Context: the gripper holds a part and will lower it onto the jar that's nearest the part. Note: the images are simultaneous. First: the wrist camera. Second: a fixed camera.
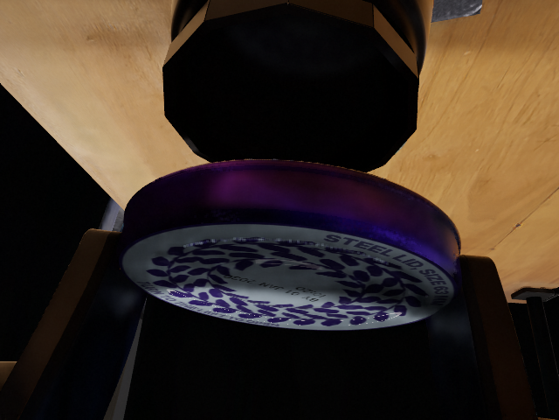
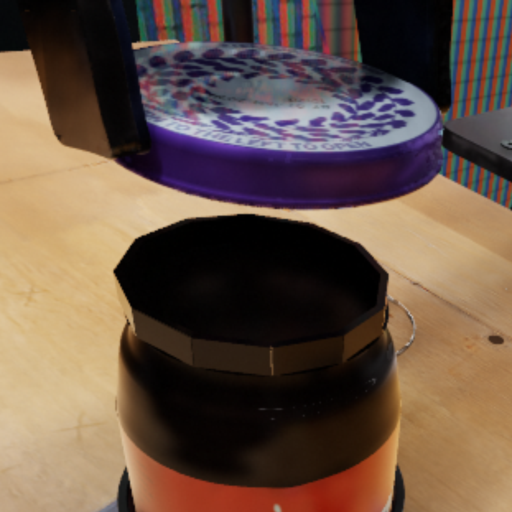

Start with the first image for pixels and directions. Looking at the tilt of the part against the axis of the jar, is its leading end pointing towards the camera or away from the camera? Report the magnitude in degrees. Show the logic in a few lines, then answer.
If it were straight, the part would be seen about 69° from end-on
It's seen about 68° from end-on
Its tail end leans 69 - 68 = 1° towards the camera, so its leading end points away from the camera
Answer: Away, 1 deg
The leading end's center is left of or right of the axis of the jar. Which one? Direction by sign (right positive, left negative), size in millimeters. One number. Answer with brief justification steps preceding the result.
Leading end at (288, 252), jar at (288, 123)
Gap along the axis ≈ 31.2 mm
Pushed straight on, it lands at (297, 135)
Its miss has a component of 10.7 px right
Scale that way ≈ 4.07 px/mm
Offset = 10.7 / 4.07 = 2.6 mm
Answer: 2.6
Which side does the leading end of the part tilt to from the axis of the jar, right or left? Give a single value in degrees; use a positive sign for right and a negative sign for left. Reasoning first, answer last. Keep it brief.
Leading end at (288, 252)
10 mm back along its center line: (283, 298)
If it were straight, that would be at (284, 299)
The difference has a component of 0.3 px left
At about 4.99 px/mm, that's 0.3 / 4.99 = 0.1 mm
Its tail end leans asin(0.1 / 10) = 1° that way, so its leading end points right
Answer: 1
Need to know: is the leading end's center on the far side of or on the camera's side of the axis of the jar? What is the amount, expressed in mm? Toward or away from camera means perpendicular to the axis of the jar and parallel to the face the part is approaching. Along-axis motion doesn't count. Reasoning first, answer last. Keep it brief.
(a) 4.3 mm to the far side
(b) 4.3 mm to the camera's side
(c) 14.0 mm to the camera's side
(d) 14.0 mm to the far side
The first image: leading end at (288, 252), jar at (288, 123)
The second image: leading end at (278, 139), jar at (259, 272)
Let g be the gap along the axis, d the offset away from the first image's camera, and s the offset to the right in the first image
s ≈ 2.6 mm
In the first image it looks 26.6 mm out along the axis: 0.76 g + 0.65 d - 0.01 s = 26.6
In the second image it looks 26.1 mm out along the axis: 0.87 g - 0.42 d + 0.25 s = 26.1
Solving: g = 31.3 mm, d = 4.3 mm
Answer: a
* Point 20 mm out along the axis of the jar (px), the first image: (280, 195)
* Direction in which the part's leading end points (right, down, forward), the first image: [0.09, -0.87, 0.48]
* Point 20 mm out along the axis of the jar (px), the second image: (256, 187)
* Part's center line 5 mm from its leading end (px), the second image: (277, 113)
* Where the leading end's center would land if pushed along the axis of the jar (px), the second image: (280, 278)
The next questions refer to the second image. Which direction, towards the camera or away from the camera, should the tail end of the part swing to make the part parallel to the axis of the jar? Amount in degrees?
Towards, 1 deg
